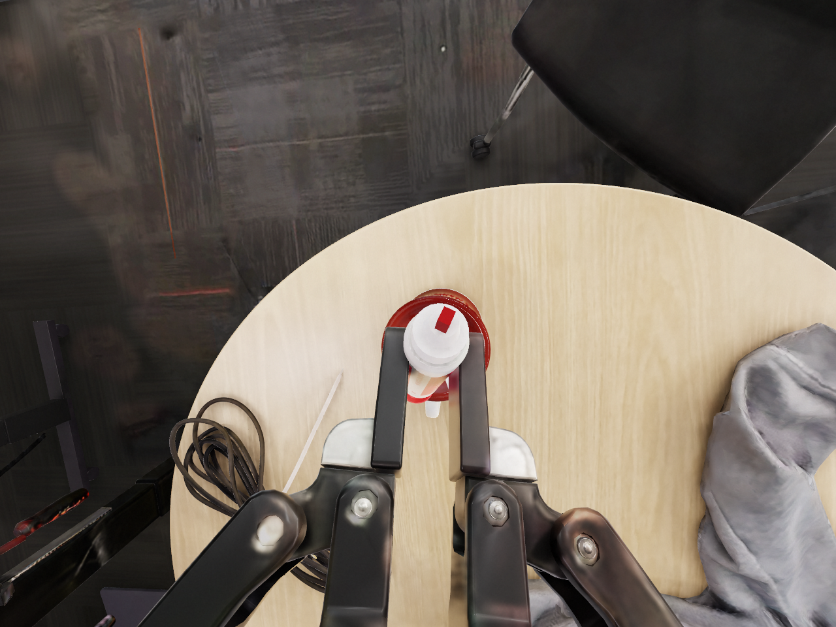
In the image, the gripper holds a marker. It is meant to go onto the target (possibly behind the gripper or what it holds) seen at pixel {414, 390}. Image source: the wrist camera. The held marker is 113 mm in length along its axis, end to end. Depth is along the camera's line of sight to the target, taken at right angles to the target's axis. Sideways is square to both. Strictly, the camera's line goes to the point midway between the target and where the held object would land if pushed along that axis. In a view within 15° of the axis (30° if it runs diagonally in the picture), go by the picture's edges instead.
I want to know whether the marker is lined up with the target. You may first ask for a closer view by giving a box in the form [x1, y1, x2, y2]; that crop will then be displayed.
[370, 330, 470, 430]
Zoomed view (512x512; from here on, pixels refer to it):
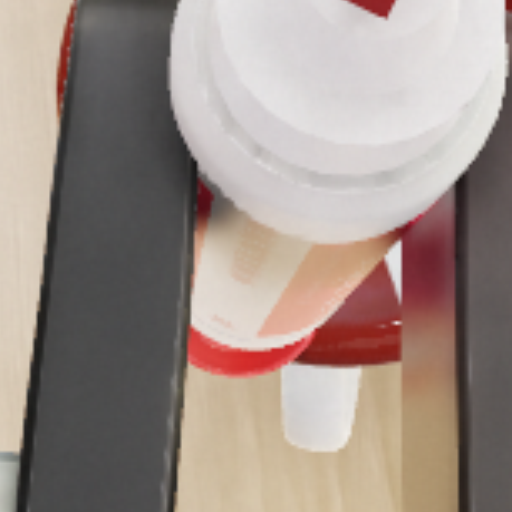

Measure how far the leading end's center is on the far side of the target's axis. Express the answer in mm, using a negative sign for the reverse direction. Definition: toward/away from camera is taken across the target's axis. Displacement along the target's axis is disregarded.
-8.5

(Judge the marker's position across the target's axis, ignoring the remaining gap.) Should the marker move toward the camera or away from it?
away

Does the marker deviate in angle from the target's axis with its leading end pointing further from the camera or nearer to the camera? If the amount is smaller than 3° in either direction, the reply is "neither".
further

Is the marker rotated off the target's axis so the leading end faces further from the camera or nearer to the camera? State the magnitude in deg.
further, 26°
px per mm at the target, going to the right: 10.1
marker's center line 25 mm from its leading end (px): [268, 219]

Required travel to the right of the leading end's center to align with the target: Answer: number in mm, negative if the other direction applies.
-0.5
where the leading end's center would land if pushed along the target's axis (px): [262, 234]
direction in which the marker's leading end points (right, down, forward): [-0.04, 0.29, 0.96]
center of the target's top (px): [227, 309]
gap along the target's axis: 6.2 mm
